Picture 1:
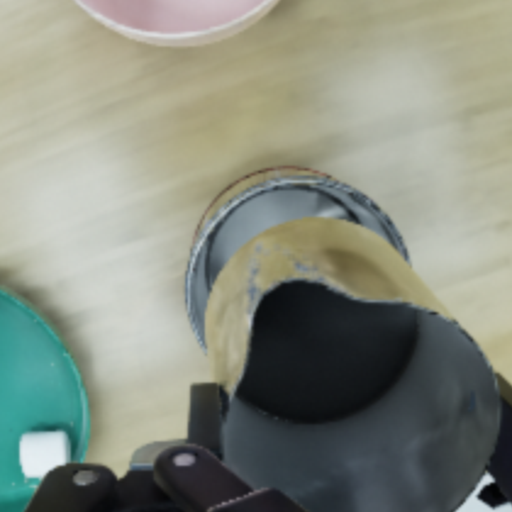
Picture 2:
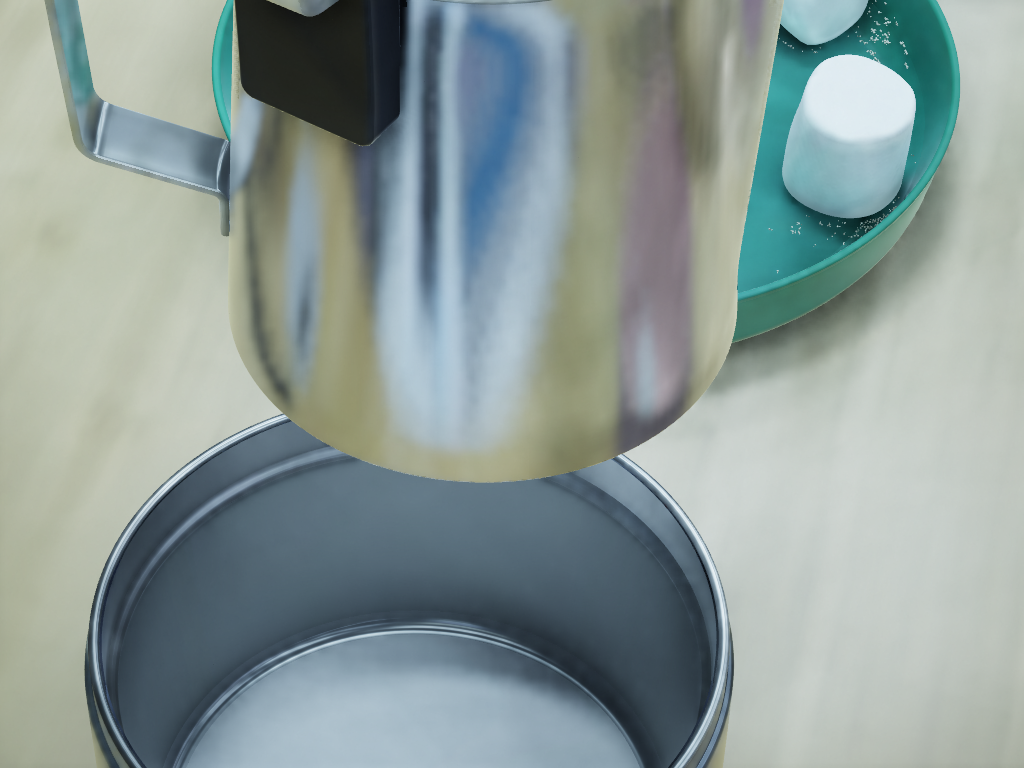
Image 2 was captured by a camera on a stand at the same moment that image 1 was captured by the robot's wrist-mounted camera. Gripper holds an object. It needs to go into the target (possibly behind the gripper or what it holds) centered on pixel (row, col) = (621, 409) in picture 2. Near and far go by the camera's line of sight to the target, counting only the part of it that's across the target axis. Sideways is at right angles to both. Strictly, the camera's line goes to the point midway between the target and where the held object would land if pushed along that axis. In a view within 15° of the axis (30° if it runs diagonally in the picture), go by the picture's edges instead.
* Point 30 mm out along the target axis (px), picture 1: (311, 313)
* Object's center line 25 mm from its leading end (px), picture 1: (326, 351)
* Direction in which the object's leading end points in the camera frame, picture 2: [-0.02, 0.70, 0.72]
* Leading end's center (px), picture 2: (482, 297)
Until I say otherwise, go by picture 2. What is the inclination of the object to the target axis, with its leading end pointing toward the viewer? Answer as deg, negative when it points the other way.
0
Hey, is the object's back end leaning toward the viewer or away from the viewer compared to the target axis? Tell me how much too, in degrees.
0°
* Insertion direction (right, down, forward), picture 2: [-0.02, 0.70, 0.72]
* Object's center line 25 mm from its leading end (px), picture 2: (484, 177)
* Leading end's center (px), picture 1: (315, 326)
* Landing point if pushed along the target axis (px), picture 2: (478, 625)
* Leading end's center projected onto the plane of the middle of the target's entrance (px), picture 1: (291, 274)
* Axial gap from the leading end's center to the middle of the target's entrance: 80.8 mm
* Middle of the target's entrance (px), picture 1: (302, 295)
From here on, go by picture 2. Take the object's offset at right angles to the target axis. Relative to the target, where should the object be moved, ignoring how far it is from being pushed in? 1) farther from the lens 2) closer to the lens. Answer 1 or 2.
1
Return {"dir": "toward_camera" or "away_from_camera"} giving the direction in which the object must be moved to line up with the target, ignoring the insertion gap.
{"dir": "away_from_camera"}
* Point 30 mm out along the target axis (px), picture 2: (408, 508)
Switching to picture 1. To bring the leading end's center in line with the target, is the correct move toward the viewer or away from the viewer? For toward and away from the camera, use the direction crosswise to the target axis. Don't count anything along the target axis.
Away
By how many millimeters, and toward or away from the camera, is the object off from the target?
12.2 mm toward the camera.
